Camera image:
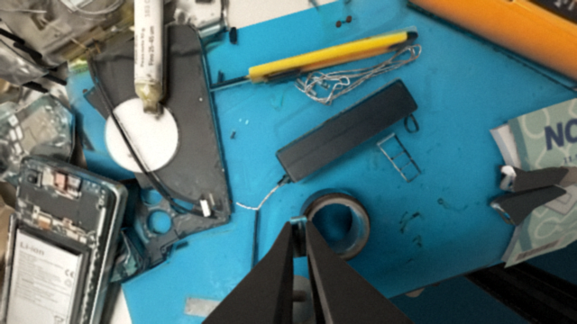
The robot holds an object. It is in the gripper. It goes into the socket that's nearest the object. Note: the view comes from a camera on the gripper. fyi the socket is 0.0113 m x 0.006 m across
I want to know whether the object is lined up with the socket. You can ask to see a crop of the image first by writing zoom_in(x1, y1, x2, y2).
zoom_in(240, 210, 350, 320)
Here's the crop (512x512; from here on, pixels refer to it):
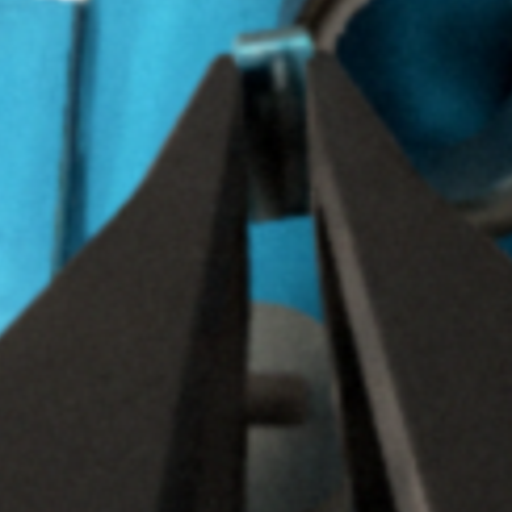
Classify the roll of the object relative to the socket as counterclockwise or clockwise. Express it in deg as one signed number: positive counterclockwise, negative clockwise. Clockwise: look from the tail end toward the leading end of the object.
+7
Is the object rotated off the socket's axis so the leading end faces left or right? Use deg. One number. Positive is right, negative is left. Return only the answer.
+4
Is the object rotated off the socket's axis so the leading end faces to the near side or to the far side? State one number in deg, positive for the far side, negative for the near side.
+1
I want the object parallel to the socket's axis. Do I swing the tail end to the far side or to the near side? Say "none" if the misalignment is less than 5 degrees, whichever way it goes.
none
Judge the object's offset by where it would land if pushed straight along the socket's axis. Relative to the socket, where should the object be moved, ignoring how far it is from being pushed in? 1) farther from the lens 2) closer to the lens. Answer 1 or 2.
2
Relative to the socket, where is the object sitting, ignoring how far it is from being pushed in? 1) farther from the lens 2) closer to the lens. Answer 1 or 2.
1
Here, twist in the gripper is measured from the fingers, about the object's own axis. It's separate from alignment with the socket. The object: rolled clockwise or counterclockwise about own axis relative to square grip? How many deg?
counterclockwise, 7 degrees
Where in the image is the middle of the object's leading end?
(281, 210)
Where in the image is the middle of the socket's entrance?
(260, 399)
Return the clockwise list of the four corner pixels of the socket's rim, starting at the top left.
(213, 373), (305, 374), (308, 426), (212, 425)
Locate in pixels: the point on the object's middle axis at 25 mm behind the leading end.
(273, 63)
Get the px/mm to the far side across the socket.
8.6
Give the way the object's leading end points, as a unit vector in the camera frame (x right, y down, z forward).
[0.06, 0.91, 0.41]
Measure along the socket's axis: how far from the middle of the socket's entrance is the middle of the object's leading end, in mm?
13.3 mm
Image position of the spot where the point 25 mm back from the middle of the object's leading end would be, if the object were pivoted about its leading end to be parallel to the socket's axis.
(286, 61)
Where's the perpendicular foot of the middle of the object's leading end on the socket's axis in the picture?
(262, 326)
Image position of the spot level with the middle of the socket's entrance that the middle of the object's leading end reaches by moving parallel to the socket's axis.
(278, 279)
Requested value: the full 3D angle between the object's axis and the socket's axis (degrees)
4 degrees
